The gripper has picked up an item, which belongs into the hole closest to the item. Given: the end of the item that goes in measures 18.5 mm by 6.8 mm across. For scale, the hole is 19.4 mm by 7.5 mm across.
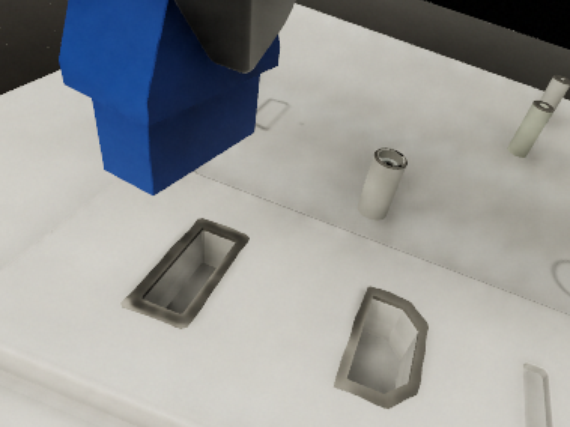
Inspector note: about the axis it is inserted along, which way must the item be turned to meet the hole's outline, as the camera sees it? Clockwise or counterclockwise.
counterclockwise
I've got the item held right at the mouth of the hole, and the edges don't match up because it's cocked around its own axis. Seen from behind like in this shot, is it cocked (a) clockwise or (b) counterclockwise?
a
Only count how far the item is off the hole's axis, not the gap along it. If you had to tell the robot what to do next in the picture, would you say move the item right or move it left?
I'd say move it right.
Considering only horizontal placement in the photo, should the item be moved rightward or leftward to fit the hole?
It should be moved rightward.
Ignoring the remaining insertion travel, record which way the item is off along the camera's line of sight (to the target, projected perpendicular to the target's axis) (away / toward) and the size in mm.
Toward, 6.7 mm
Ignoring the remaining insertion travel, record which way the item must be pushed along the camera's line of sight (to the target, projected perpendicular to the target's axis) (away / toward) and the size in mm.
Away, 6.7 mm
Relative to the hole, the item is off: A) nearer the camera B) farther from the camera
A
